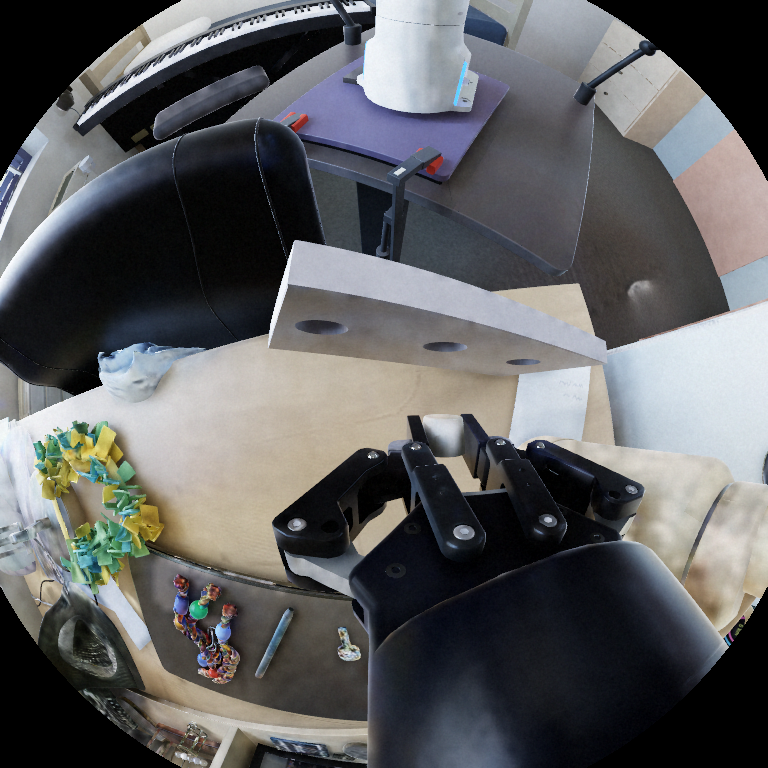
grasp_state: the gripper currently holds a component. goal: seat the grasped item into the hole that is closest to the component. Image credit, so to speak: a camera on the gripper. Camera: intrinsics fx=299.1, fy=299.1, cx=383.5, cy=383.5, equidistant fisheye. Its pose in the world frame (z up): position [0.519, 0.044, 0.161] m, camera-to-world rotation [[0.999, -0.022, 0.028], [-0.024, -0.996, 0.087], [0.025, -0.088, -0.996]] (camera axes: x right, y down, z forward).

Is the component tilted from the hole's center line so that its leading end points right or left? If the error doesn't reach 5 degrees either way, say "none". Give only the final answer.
none
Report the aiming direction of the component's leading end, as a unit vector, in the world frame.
[0.03, 0.99, 0.10]
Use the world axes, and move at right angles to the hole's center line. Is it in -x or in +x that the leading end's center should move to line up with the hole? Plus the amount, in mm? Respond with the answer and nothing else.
0.1 mm +x
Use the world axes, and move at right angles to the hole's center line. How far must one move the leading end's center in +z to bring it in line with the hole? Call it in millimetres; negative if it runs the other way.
-0.1
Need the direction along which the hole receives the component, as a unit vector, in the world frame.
[0.07, 1.00, 0.00]
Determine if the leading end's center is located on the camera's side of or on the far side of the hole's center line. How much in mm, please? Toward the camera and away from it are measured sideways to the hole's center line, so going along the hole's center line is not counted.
Can't tell exactly from this view: somewhere between 9.0 mm to the camera's side and 2.0 mm to the far side. A closer look or another angle would help.
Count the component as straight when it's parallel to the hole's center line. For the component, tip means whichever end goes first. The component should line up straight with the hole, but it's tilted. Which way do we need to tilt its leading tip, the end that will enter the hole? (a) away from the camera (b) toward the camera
a
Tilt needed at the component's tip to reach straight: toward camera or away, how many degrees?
Away, 6.1°
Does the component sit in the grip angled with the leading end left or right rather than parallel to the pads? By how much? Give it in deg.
1.2 degrees right
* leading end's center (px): (443, 416)
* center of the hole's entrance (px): (445, 347)
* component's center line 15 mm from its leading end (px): (442, 442)
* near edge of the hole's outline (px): (445, 341)
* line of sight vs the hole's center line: 77.5 degrees
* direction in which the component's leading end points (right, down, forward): [0.01, -1.00, -0.01]
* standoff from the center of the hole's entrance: 38.6 mm
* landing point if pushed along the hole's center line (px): (444, 347)
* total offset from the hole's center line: 0.2 mm
